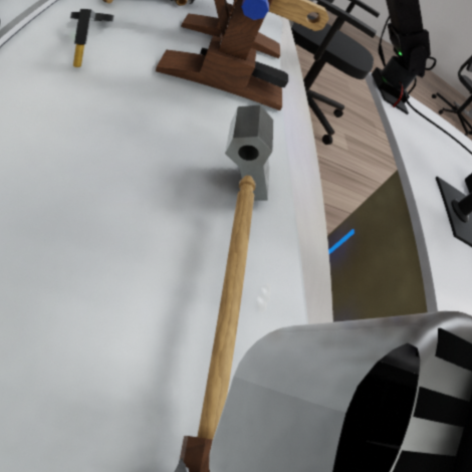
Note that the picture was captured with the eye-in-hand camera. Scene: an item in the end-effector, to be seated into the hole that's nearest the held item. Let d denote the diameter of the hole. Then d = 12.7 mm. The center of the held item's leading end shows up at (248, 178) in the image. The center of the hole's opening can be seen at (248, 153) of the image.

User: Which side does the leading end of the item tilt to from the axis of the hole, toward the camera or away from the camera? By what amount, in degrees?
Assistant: 1° away
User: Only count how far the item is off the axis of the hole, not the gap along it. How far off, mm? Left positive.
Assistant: -1 mm
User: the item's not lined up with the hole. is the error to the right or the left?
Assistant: to the right
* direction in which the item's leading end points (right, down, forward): [0.17, -0.88, 0.44]
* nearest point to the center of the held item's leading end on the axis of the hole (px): (247, 162)
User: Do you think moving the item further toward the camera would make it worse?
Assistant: No
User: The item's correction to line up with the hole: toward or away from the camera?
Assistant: Toward
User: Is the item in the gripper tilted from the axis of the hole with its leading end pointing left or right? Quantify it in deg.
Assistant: 1° right
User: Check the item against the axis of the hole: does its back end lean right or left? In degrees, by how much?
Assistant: 1° left
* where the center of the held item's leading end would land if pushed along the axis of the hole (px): (249, 168)
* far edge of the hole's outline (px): (247, 160)
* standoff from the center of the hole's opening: 9 mm
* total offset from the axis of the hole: 13 mm
